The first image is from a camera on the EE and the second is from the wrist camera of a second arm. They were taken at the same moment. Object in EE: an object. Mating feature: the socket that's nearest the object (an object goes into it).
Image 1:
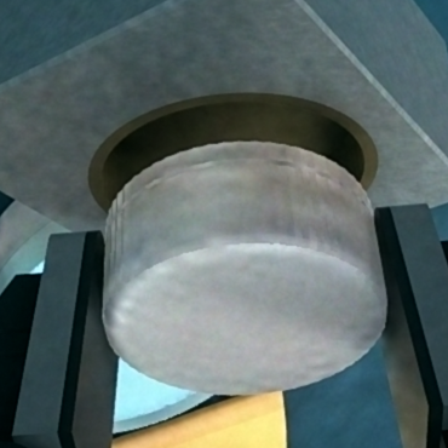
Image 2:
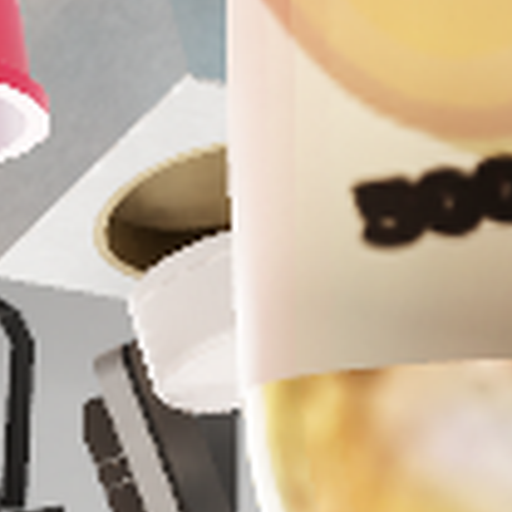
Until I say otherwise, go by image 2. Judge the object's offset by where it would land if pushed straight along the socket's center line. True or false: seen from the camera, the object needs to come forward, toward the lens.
True

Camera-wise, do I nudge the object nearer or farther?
nearer

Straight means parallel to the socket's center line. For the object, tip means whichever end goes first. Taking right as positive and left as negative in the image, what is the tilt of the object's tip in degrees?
-3°

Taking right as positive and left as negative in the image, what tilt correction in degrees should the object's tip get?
3°

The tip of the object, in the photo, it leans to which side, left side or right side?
left

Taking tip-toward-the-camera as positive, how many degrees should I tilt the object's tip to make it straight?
-9 degrees
